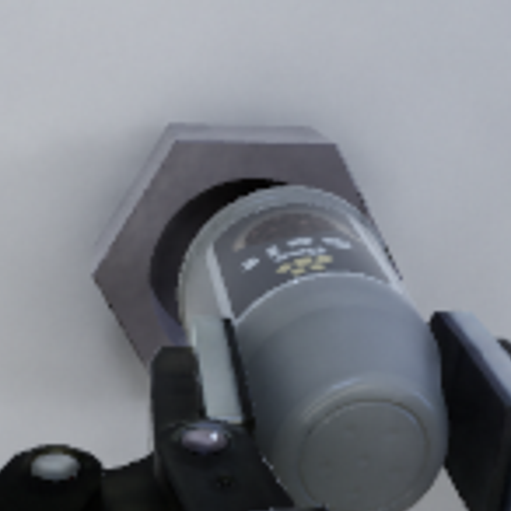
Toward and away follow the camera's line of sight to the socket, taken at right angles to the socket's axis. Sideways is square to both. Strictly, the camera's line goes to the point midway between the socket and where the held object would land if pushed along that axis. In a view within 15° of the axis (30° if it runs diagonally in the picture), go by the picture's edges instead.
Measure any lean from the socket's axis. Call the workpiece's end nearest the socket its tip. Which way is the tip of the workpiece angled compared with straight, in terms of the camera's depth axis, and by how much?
Toward the camera, 4°
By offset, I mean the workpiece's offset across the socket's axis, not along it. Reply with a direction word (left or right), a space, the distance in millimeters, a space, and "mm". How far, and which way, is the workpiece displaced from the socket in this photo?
right 6 mm
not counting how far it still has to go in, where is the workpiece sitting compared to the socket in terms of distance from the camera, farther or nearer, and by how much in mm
nearer, 5 mm
